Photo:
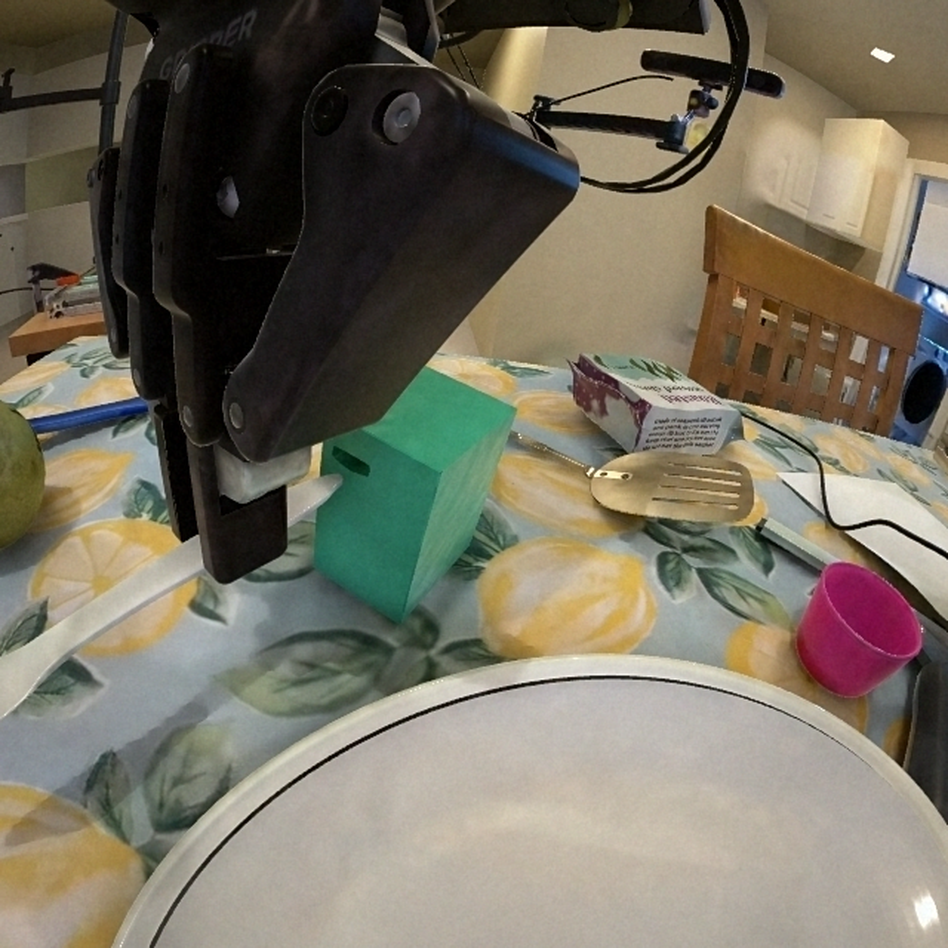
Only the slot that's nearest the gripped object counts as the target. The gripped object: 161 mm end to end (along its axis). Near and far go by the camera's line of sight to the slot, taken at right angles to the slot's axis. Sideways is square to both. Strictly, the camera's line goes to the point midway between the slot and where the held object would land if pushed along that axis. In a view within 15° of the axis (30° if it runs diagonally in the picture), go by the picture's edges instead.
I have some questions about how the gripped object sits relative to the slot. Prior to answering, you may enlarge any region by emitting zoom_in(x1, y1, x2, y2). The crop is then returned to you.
zoom_in(260, 410, 410, 560)
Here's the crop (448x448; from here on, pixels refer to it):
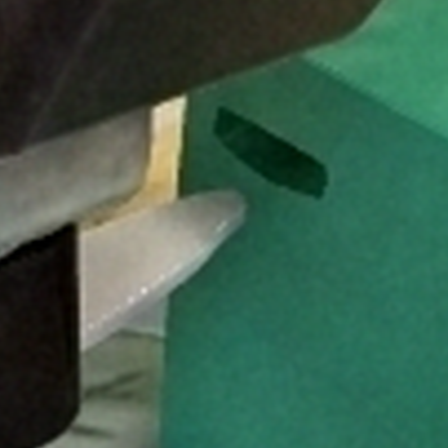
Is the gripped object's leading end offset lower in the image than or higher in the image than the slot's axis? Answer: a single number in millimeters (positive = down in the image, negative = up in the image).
2.2
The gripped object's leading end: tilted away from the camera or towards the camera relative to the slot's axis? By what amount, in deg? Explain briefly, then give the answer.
Leading end at (238, 202)
20 mm back along its center line: (85, 288)
If it were straight, that would be at (101, 294)
The difference has a component of 11.0 px away from the camera
At about 5.79 px/mm, that's 11.0 / 5.79 = 1.9 mm
Its rear end leans asin(1.9 / 20) = 5° that way, so its leading end points towards the camera
Answer: 5° towards
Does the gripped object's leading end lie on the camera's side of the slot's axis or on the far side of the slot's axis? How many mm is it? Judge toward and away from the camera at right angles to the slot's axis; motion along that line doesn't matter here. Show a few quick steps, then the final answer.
Leading end at (238, 202), slot at (268, 156)
Gap along the axis ≈ 1.7 mm
Pushed straight in, it lands at (248, 195)
Its miss has a component of 38.2 px away from the camera
Scale that way ≈ 6.49 px/mm
Offset = 38.2 / 6.49 = 5.9 mm
Answer: 5.9 mm to the far side
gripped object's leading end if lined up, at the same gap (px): (258, 163)
